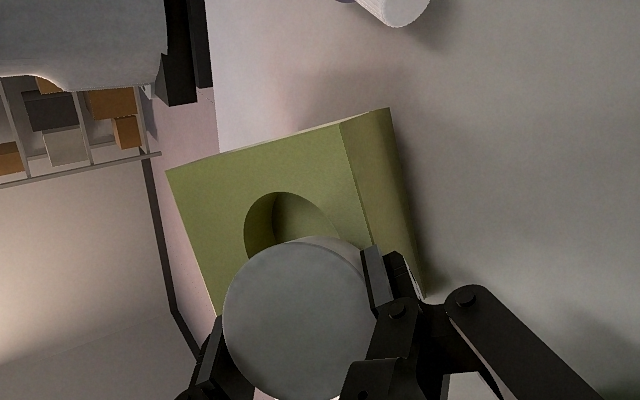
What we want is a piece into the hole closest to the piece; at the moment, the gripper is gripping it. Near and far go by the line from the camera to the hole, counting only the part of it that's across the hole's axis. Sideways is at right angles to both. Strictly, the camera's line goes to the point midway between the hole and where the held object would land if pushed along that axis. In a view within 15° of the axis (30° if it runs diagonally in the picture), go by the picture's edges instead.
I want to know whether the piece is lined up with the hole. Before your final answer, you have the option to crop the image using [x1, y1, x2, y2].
[220, 30, 590, 400]
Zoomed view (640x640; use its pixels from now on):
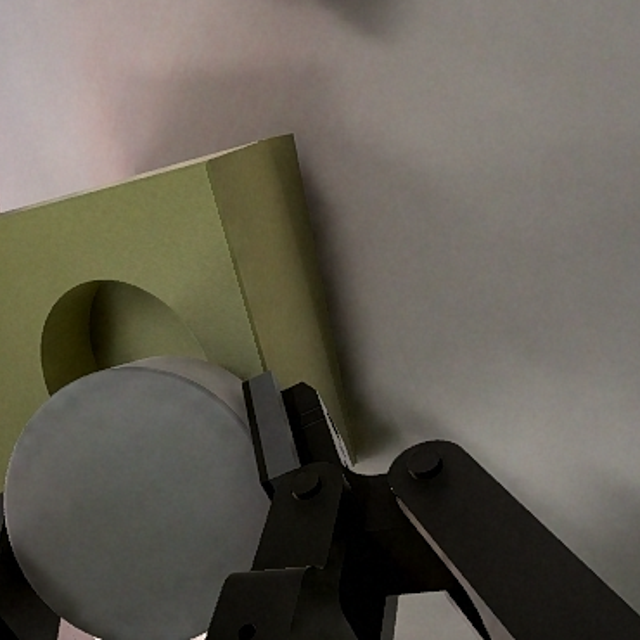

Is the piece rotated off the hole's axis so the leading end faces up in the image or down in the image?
down

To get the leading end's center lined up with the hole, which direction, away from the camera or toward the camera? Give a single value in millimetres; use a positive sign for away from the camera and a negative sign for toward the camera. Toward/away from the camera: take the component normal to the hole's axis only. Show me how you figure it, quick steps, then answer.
Leading end at (173, 469), hole at (123, 380)
Gap along the axis ≈ 13.0 mm
Pushed straight in, it lands at (200, 444)
Its miss has a component of 21.7 px toward the camera
Scale that way ≈ 2.94 px/mm
Offset = 21.7 / 2.94 = 7.4 mm
Final answer: 7.4

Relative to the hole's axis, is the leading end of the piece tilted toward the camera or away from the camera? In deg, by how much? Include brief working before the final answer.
If it were straight, the piece would be seen about 44° from end-on
It's seen about 16° from end-on
Its back end leans 44 - 16 = 28° toward the camera, so its leading end points away from the camera
Final answer: 28° away
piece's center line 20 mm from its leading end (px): (154, 487)
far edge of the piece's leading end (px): (87, 534)
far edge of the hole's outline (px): (68, 428)
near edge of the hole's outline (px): (186, 324)
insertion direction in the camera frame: [0.51, -0.30, 0.80]
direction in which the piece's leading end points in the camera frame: [0.21, 0.01, 0.98]
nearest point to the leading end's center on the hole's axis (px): (93, 401)
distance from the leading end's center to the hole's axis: 25.7 mm
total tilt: 27°
